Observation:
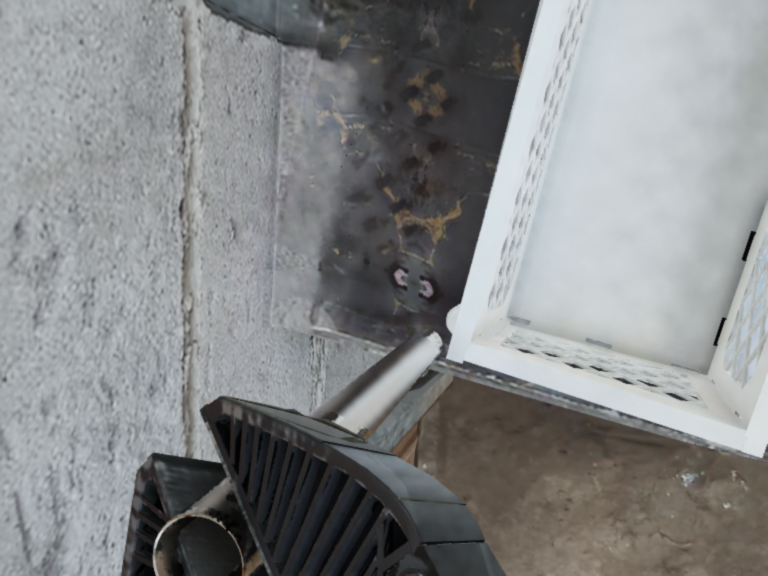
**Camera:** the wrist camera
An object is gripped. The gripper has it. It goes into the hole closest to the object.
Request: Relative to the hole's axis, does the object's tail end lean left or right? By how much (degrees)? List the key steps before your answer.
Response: Leading end at (426, 344)
50 mm back along its center line: (408, 362)
If it were straight, that would be at (397, 364)
The difference has a component of 10.6 px right
At about 2.33 px/mm, that's 10.6 / 2.33 = 4.5 mm
Its tail end leans asin(4.5 / 50) = 5° that way, so its leading end points left
So: Right, 5 deg
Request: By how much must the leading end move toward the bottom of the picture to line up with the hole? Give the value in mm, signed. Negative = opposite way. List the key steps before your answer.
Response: Leading end at (426, 344), hole at (461, 321)
Gap along the axis ≈ 102.1 mm
Pushed straight in, it lands at (465, 318)
Its miss has a component of 3.2 px toward the top of the picture
Scale that way ≈ 1.58 px/mm
Offset = 3.2 / 1.58 = 2.0 mm
So: +2.0
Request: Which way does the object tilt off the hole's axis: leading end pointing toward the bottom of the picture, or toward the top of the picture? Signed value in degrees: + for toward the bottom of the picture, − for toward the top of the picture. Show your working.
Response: Leading end at (426, 344)
50 mm back along its center line: (408, 362)
If it were straight, that would be at (397, 364)
The difference has a component of 2.5 px toward the top of the picture
At about 2.38 px/mm, that's 2.5 / 2.38 = 1.1 mm
Its tail end leans asin(1.1 / 50) = 1° that way, so its leading end points toward the bottom of the picture
So: +1
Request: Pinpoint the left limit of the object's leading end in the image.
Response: (410, 344)
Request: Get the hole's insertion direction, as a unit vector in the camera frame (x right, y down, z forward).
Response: [0.30, -0.08, 0.95]
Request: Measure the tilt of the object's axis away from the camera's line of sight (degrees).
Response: 12 deg
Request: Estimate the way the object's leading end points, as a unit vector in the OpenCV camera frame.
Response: [0.21, -0.06, 0.98]
